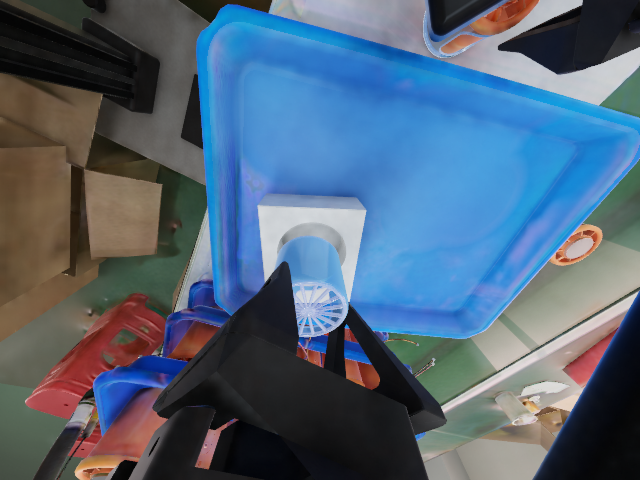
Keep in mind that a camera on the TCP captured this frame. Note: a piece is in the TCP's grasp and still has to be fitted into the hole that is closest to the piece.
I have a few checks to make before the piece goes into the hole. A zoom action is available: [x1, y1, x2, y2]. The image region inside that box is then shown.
[240, 200, 400, 360]
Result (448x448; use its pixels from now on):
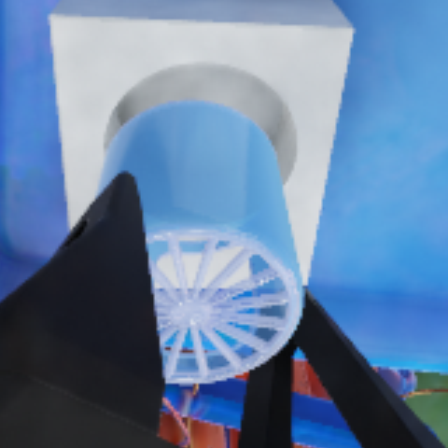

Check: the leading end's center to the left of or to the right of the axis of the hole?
left

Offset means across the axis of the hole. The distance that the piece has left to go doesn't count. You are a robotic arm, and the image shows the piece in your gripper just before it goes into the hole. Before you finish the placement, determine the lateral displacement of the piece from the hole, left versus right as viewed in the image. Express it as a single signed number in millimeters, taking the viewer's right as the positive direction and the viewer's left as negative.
-3.4 mm

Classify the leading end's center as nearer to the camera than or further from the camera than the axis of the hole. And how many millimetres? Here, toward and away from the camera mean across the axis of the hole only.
8.3 mm further

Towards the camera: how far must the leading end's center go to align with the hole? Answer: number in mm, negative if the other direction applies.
8.3

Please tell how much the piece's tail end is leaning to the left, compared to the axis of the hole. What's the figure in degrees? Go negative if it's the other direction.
0

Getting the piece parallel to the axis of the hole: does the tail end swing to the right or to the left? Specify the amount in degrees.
0°
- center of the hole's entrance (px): (201, 151)
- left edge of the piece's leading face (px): (103, 178)
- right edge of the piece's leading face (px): (278, 175)
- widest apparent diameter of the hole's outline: 194 px
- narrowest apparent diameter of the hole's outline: 164 px
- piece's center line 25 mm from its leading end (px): (190, 229)
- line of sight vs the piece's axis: 35°
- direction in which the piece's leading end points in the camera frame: [-0.04, -0.48, 0.88]
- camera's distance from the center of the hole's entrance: 17.1 cm
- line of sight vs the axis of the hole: 33°
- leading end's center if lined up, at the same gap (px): (201, 154)
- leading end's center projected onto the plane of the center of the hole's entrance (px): (191, 173)
